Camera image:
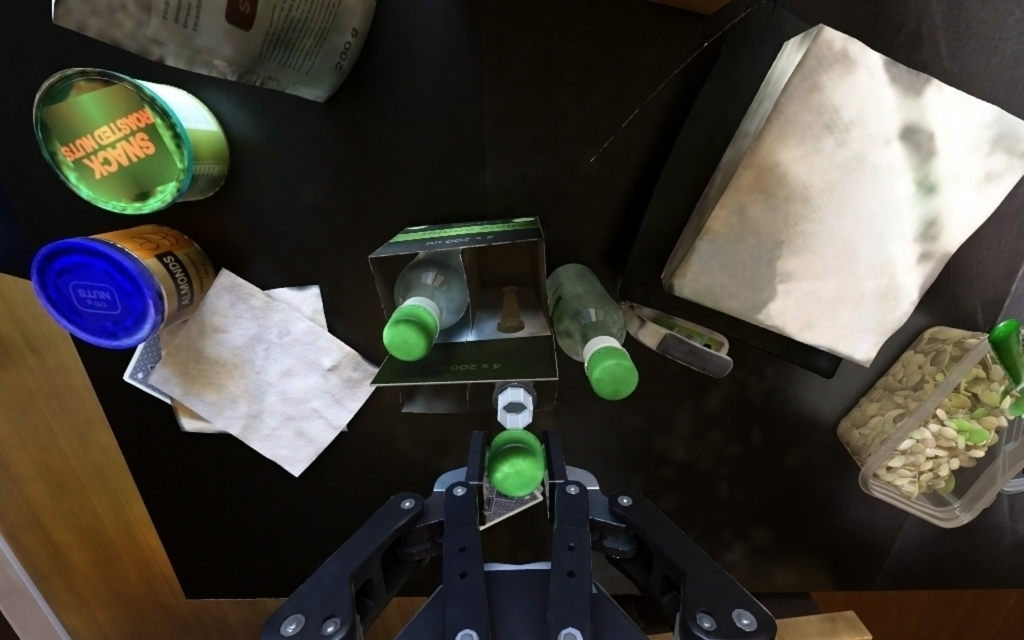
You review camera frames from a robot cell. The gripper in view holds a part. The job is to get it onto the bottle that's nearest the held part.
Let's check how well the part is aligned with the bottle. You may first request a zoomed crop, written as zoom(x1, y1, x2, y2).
zoom(440, 360, 600, 520)
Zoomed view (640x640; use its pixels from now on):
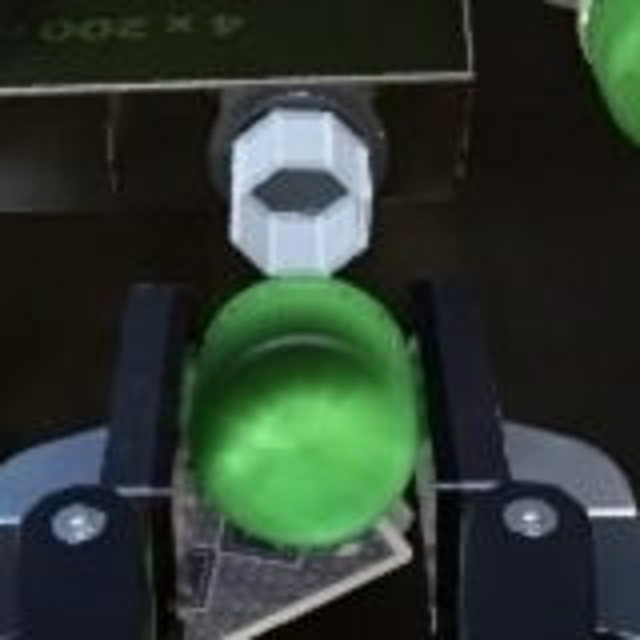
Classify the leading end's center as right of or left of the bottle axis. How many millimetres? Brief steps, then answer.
Leading end at (303, 377), bottle at (300, 219)
Gap along the axis ≈ 34.6 mm
Pushed straight on, it lands at (298, 208)
Its miss has a component of 1.6 px left
Scale that way ≈ 7.21 px/mm
Offset = 1.6 / 7.21 = 0.2 mm
Final answer: 0.2 mm left
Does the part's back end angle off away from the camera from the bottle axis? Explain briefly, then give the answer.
Leading end at (303, 377)
10 mm back along its center line: (304, 415)
If it were straight, that would be at (305, 436)
The difference has a component of 18.8 px toward the camera
At about 7.04 px/mm, that's 18.8 / 7.04 = 2.7 mm
Its back end leans asin(2.7 / 10) = 16° that way, so its leading end points away from the camera
Final answer: No
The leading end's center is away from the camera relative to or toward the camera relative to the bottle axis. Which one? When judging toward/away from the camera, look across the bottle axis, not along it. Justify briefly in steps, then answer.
Leading end at (303, 377), bottle at (300, 219)
Gap along the axis ≈ 34.6 mm
Pushed straight on, it lands at (298, 208)
Its miss has a component of 10.9 px toward the camera
Scale that way ≈ 6.09 px/mm
Offset = 10.9 / 6.09 = 1.8 mm
Final answer: Toward
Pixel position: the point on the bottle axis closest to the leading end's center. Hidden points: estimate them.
(305, 389)
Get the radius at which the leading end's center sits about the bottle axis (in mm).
1.8
